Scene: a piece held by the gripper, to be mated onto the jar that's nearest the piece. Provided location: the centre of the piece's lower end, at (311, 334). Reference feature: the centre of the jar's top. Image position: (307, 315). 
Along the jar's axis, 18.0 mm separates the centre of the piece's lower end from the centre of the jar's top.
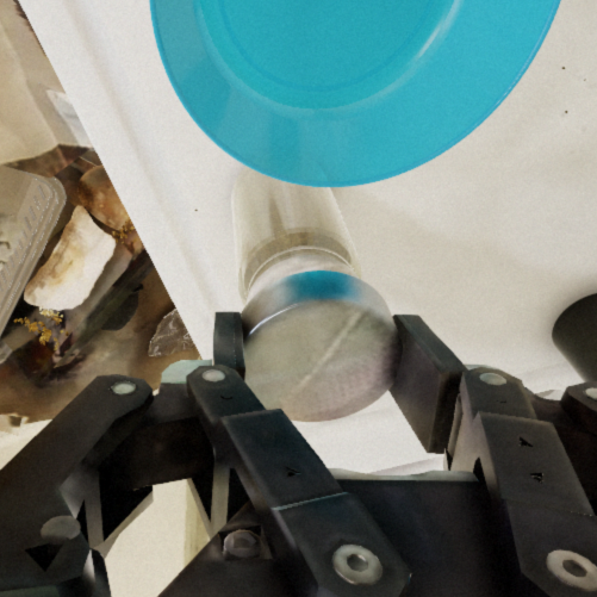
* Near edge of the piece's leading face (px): (297, 271)
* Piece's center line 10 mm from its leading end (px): (316, 357)
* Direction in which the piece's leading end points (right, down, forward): [0.02, -0.61, 0.79]
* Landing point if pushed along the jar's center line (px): (303, 299)
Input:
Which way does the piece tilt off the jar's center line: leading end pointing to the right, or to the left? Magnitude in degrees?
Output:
1° right
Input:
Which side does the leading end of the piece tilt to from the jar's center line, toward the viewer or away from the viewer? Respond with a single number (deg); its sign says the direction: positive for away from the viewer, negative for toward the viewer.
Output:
-1
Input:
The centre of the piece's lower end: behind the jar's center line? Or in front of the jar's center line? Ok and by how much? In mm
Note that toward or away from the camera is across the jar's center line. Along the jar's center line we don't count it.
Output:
6.6 mm in front
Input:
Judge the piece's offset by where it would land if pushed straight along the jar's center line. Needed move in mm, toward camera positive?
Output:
-6.6 mm
